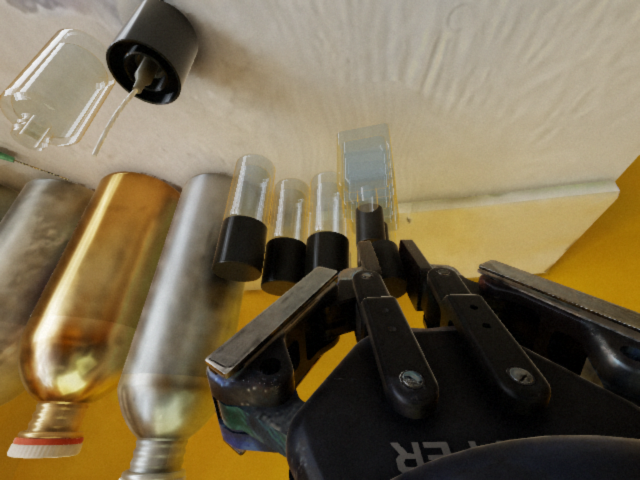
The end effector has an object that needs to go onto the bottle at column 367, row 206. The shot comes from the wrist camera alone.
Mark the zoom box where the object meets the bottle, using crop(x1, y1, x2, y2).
crop(320, 180, 480, 340)
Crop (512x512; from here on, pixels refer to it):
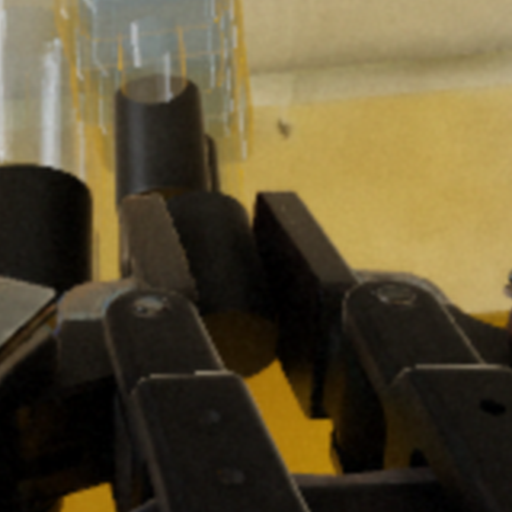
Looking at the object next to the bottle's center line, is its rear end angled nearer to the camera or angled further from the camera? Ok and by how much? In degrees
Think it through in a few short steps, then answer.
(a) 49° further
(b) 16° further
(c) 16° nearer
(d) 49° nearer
If it were straight, the object would be seen about 62° from end-on
It's seen about 46° from end-on
Its rear end leans 62 - 46 = 16° nearer to the camera, so its leading end points further from the camera
Final answer: c
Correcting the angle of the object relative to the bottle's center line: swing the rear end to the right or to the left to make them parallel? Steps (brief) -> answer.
Leading end at (196, 229)
20 mm back along its center line: (215, 314)
If it were straight, that would be at (204, 332)
The difference has a component of 11.7 px to the right
At about 6.06 px/mm, that's 11.7 / 6.06 = 1.9 mm
Its rear end leans asin(1.9 / 20) = 5° that way, so its leading end points to the left
Final answer: left
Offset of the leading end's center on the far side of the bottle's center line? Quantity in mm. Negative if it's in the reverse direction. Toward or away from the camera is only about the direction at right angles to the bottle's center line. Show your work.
Leading end at (196, 229), bottle at (153, 84)
Gap along the axis ≈ 28.4 mm
Pushed straight on, it lands at (186, 101)
Its miss has a component of 19.9 px further from the camera
Scale that way ≈ 3.05 px/mm
Offset = 19.9 / 3.05 = 6.5 mm
Final answer: +6.5
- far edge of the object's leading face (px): (199, 265)
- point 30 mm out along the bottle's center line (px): (161, 222)
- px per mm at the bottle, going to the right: 5.3
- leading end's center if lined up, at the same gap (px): (161, 214)
